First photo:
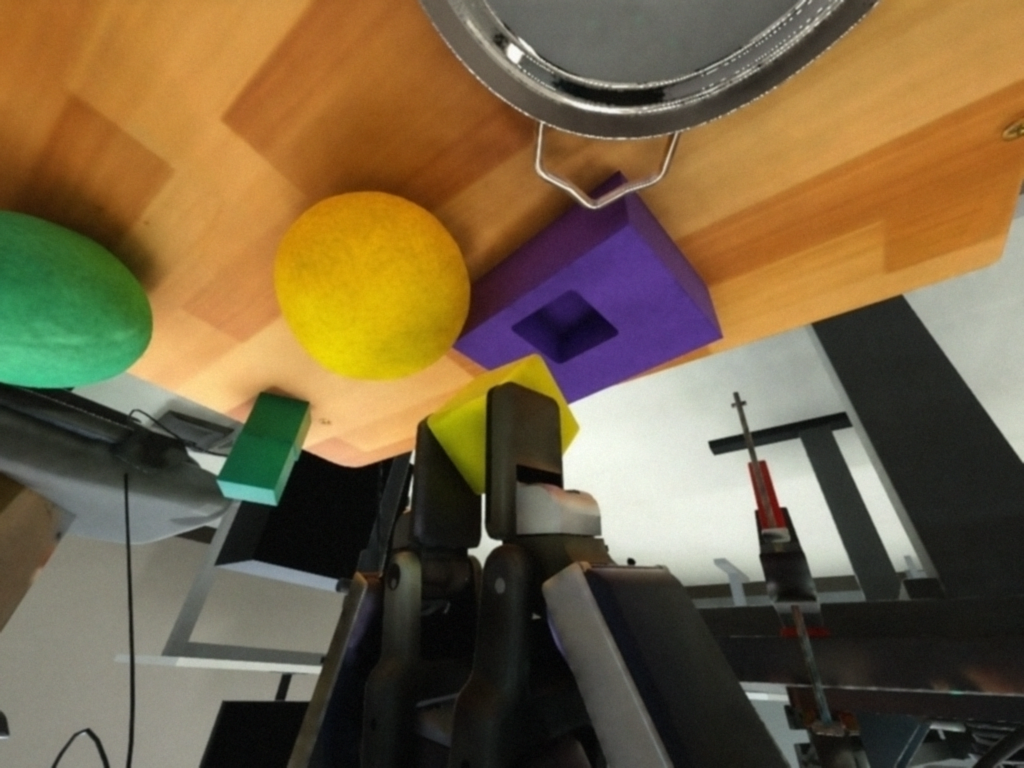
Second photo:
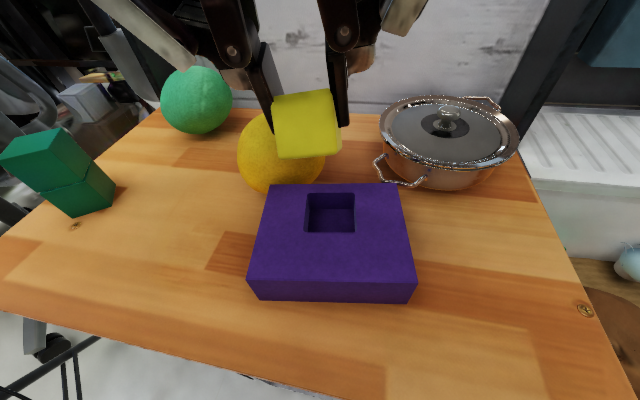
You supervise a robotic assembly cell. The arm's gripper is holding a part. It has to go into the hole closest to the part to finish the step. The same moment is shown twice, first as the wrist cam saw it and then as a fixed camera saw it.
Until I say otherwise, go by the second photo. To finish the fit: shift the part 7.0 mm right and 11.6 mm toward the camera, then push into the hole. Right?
No. Swing the part's rear end 33° toward the camera, pivoting on its leading end. Twist it 4° counterclockwise, as seen from its rear end. Then make that move, and guide it straight in.
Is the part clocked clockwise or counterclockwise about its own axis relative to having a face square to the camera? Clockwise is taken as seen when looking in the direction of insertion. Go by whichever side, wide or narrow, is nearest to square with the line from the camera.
Clockwise
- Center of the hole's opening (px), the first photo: [564, 330]
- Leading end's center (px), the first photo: [527, 401]
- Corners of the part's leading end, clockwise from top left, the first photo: [475, 375], [540, 350], [583, 428], [516, 443]
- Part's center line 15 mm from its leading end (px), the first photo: [505, 425]
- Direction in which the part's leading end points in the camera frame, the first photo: [0.48, -0.48, 0.74]
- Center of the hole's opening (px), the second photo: [330, 211]
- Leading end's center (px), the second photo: [313, 154]
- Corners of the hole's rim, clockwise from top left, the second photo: [307, 192], [354, 192], [357, 232], [302, 232]
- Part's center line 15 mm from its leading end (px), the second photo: [309, 125]
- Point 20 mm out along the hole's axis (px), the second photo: [328, 187]
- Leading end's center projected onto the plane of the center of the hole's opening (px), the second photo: [317, 197]
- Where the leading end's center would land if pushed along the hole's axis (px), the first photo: [529, 325]
